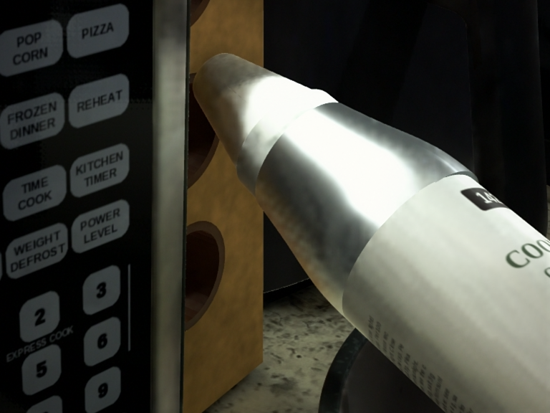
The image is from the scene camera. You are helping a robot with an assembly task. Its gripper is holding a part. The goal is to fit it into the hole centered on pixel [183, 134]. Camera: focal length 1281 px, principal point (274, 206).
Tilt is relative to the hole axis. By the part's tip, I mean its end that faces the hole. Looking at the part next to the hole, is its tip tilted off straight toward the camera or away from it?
Its tip is tilted off away from the camera.
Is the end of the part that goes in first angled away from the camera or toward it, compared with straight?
away
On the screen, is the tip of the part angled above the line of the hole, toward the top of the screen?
Yes
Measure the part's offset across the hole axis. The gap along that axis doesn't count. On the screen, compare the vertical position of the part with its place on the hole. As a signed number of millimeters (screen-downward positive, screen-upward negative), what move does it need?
+21 mm
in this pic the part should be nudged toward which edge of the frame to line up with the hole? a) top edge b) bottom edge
b
